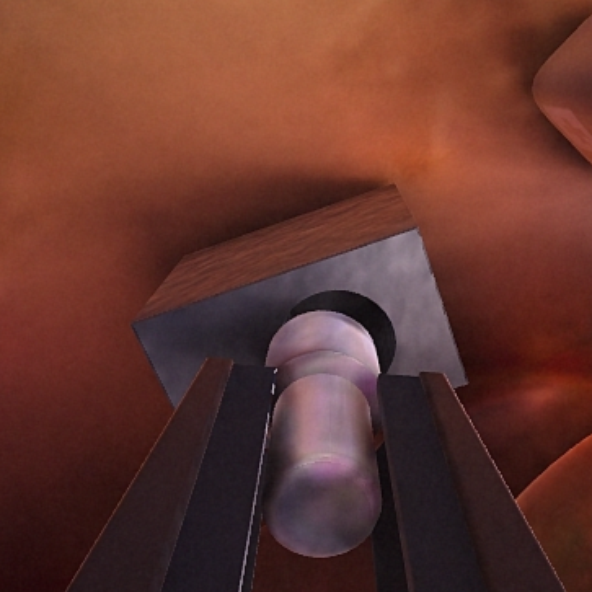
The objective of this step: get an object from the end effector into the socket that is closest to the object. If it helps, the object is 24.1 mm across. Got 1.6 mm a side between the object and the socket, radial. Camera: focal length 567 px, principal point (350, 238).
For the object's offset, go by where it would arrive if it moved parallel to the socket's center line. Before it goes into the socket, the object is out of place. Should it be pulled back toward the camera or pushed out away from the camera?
Pulled back
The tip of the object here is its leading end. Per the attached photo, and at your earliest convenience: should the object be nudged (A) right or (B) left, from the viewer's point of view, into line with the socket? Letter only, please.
A
